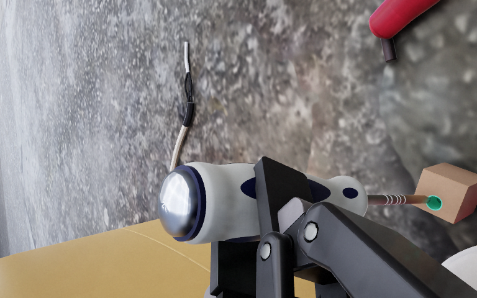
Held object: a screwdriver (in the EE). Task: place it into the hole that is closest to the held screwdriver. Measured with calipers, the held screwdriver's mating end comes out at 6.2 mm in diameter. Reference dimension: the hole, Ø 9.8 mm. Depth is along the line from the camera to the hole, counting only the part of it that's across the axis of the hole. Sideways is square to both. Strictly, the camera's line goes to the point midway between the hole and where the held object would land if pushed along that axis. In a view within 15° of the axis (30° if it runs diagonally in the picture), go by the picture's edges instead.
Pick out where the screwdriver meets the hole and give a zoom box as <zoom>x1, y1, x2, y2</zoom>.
<zoom>377, 150, 477, 250</zoom>
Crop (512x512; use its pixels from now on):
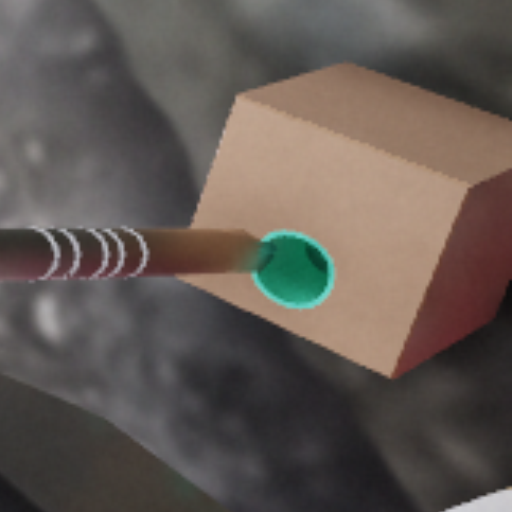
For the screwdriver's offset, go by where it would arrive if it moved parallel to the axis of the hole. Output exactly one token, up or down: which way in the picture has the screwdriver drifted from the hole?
up
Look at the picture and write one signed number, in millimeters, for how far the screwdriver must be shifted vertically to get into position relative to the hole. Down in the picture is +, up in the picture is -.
+3.4 mm
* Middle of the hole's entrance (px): [292, 269]
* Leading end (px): [272, 250]
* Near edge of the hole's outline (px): [324, 255]
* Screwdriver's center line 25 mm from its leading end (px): [192, 251]
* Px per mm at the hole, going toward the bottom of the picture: 7.5
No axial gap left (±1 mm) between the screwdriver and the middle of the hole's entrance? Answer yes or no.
Yes
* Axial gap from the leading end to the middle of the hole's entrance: 0.6 mm
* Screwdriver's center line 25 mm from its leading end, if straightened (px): [194, 284]
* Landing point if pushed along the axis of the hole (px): [274, 249]
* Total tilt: 10 degrees
